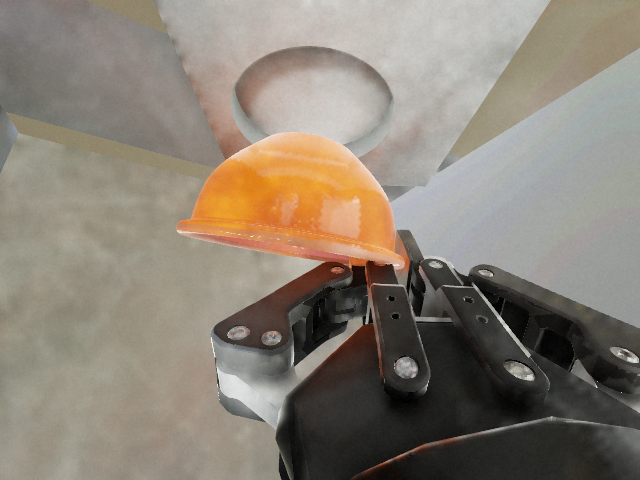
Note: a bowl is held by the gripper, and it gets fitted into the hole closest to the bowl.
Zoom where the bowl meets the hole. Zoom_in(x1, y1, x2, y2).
zoom_in(170, 0, 560, 390)
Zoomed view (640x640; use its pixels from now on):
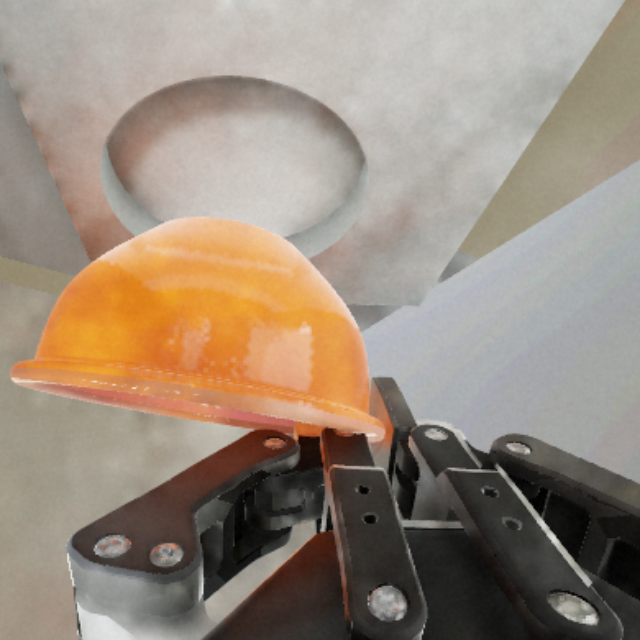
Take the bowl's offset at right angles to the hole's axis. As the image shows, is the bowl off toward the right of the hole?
No
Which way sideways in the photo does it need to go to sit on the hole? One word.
right
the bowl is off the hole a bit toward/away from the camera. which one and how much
away, 10.8 mm
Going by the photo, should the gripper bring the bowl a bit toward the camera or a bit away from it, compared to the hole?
A bit toward the camera, 10.8 mm.
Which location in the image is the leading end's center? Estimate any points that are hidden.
[228, 251]
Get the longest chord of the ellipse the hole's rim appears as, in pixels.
269 px
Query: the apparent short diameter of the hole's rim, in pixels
195 px
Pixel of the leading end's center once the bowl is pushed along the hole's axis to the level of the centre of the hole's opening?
[230, 220]
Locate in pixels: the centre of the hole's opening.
[234, 197]
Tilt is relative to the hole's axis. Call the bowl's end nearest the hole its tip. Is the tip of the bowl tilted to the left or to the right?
The tip is tilted to the right.
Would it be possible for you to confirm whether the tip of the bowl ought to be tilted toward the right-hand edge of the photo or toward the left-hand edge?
It ought to be tilted toward the left-hand edge.
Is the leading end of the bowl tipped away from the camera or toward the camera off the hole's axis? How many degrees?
toward, 15 degrees
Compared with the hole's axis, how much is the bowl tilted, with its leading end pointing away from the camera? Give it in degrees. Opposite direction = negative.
-15
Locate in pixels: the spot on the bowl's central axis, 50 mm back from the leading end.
[202, 405]
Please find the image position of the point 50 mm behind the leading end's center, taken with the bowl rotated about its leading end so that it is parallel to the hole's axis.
[221, 398]
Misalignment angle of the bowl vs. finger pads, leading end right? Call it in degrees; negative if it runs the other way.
7
